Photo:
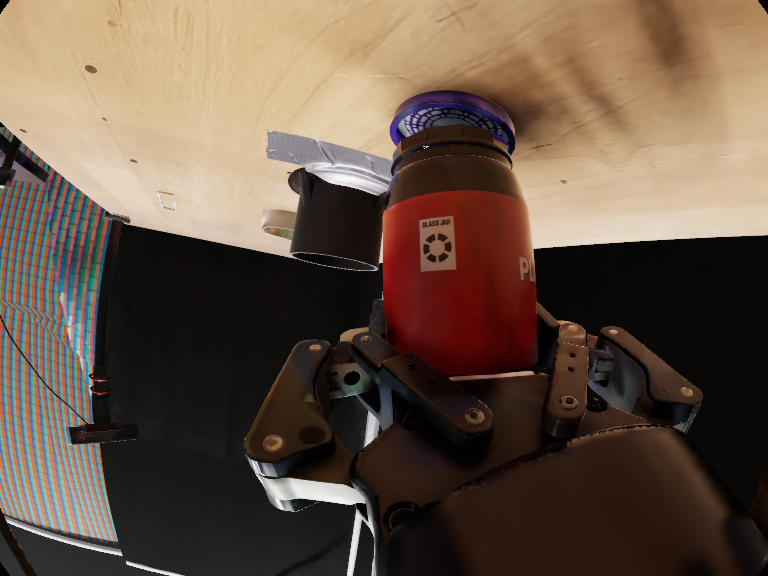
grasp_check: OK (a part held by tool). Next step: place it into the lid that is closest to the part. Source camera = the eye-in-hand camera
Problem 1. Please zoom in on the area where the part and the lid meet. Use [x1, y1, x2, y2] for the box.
[250, 0, 630, 380]
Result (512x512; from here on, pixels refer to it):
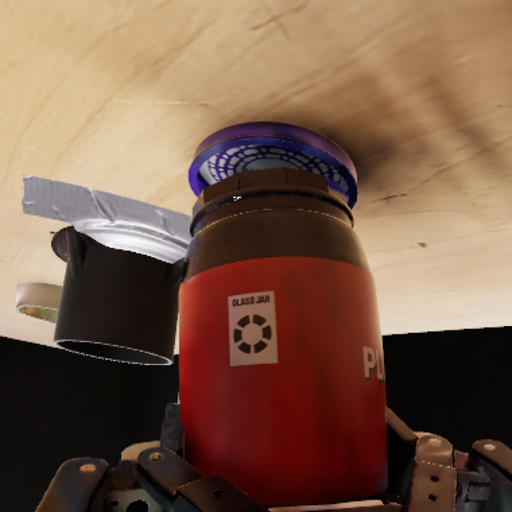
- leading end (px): (269, 207)
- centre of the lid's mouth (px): (272, 190)
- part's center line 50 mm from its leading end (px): (279, 332)
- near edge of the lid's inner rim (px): (276, 145)
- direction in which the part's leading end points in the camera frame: [-0.02, -1.00, 0.09]
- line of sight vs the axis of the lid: 59°
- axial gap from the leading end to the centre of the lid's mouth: 7.5 mm
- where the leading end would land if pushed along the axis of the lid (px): (271, 191)

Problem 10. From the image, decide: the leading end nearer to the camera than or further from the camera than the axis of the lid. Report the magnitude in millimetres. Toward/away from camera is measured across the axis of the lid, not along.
further, 0.8 mm

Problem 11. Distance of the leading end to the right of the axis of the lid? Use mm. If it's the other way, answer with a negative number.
-0.4

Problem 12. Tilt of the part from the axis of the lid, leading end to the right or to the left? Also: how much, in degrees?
left, 10°

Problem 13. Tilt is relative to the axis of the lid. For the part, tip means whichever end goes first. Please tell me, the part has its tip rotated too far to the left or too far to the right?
Too far to the left.
